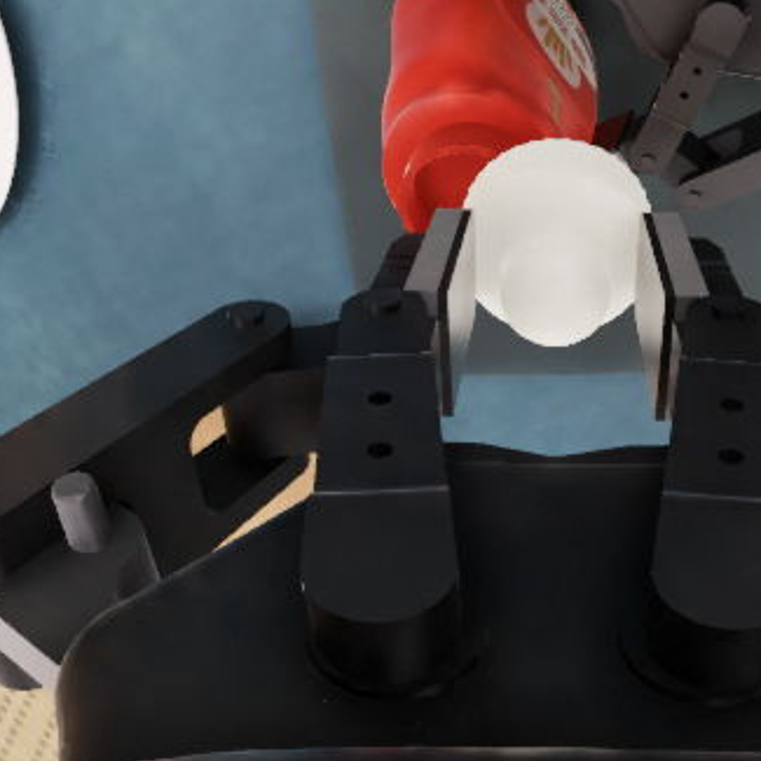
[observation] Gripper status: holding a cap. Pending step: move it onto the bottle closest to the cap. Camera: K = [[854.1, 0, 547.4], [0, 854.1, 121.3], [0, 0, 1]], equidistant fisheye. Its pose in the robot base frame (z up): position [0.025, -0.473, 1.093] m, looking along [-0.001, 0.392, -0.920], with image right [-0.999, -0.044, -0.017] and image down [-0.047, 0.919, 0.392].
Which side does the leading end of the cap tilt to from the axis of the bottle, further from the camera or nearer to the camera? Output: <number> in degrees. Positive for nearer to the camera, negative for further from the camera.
0

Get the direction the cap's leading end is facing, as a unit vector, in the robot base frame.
[0.00, 0.00, -1.00]

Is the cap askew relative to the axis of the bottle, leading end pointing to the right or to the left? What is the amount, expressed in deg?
0 deg

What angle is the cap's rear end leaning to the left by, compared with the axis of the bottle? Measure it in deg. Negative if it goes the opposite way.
0

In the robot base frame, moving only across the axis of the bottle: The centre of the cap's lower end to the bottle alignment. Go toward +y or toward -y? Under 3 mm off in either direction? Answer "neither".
neither

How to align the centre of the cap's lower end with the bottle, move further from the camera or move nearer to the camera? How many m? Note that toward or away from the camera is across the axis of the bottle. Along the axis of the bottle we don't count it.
further, 0.0037 m

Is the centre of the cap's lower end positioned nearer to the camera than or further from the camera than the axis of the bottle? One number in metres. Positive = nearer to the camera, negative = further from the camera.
0.0037

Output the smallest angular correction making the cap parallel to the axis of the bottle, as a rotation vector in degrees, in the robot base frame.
[0, 0, 0]
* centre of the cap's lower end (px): [556, 224]
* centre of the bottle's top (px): [466, 207]
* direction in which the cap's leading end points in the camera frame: [0.02, -0.39, 0.92]
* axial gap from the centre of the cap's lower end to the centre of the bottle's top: 0.0092 m
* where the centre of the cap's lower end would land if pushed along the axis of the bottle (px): [557, 202]
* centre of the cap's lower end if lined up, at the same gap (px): [462, 229]
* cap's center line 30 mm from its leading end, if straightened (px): [555, 309]
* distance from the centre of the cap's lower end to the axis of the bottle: 0.0195 m
